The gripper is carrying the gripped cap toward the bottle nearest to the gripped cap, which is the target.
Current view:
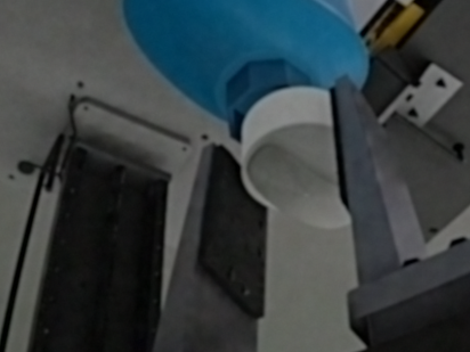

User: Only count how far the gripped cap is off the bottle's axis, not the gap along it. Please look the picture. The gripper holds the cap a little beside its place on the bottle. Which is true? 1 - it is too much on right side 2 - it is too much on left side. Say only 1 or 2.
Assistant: 1
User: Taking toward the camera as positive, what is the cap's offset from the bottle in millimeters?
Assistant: -1.7 mm
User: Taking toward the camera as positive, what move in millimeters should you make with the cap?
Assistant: 1.7 mm
